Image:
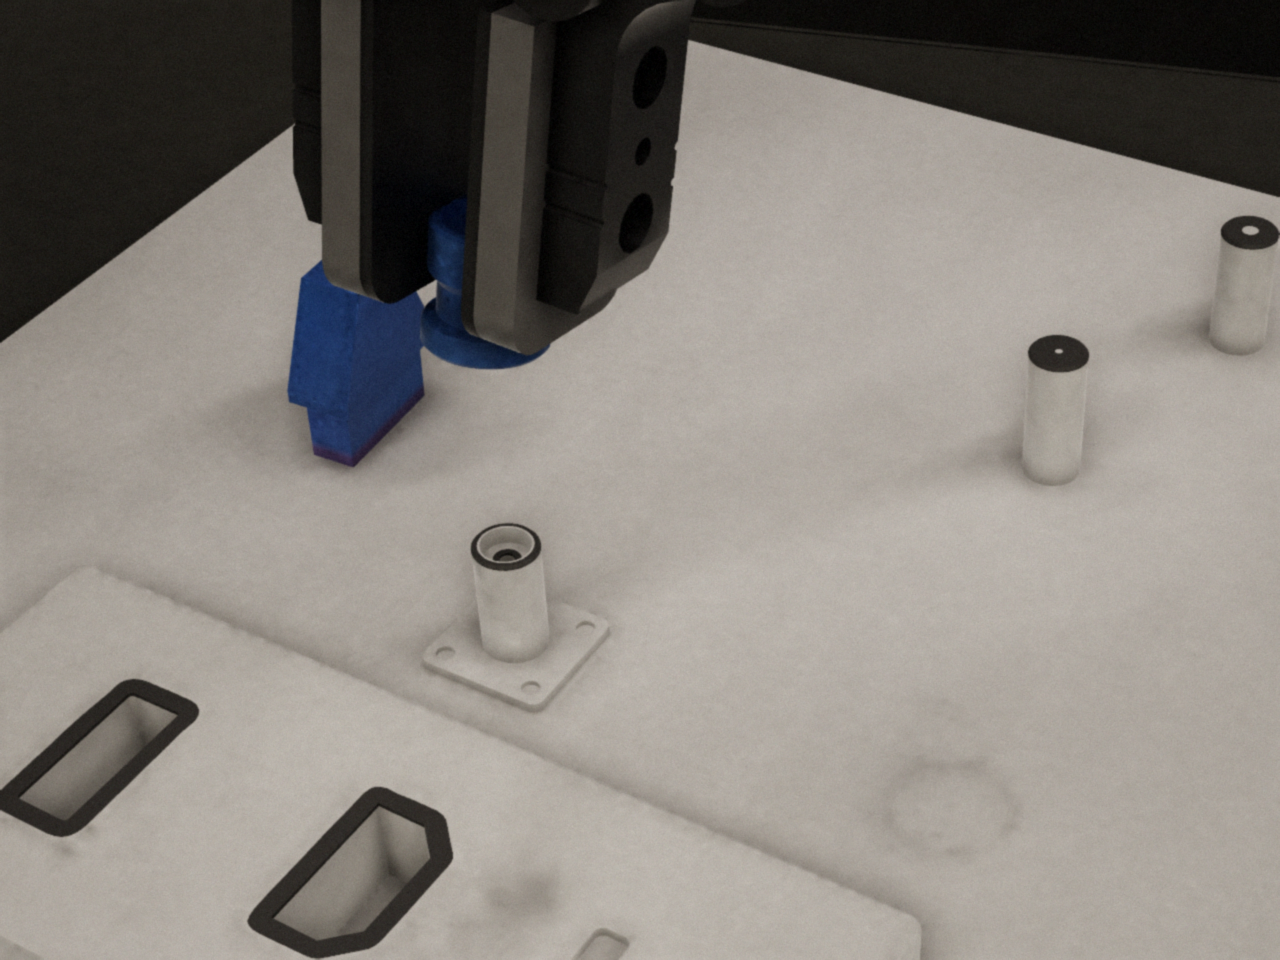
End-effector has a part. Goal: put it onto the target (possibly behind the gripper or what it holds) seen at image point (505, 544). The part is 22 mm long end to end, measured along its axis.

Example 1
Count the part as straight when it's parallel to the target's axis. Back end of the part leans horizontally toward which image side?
Right
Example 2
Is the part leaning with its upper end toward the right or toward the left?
Its upper end is leaning toward the right.
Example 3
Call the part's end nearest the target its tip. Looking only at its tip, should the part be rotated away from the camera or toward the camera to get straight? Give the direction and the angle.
Away from the camera, 7°
